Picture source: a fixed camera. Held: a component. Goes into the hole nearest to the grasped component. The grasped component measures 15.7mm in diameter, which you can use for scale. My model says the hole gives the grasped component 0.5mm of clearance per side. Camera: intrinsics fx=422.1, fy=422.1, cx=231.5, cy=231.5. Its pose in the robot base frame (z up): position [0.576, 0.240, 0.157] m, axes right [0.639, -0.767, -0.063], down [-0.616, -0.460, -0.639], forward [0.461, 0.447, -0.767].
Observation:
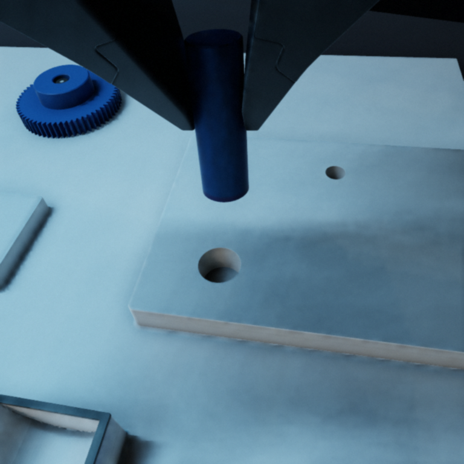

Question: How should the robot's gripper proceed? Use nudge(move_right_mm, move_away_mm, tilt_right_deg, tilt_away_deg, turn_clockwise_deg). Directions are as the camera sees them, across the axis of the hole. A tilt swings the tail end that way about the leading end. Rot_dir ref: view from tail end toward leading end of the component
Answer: nudge(-5.7, -5.4, -1, -10, 0)
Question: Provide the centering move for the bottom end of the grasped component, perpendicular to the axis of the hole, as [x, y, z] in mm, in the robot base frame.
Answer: [-7.9, 0.1, 0.0]
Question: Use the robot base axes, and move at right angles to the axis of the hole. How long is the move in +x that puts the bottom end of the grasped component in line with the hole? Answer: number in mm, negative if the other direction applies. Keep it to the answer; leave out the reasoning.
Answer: -7.9
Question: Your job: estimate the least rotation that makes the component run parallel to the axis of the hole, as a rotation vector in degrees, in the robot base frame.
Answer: [6, -8, 0]
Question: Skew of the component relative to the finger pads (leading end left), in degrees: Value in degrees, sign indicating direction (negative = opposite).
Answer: -1
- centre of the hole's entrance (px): (219,264)
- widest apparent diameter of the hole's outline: 42 px
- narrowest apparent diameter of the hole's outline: 34 px
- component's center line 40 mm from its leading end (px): (216,71)
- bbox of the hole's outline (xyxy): [198, 247, 240, 282]
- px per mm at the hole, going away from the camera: 2.1
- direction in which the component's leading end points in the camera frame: [0.06, 0.76, 0.65]
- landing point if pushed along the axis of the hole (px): (232,251)
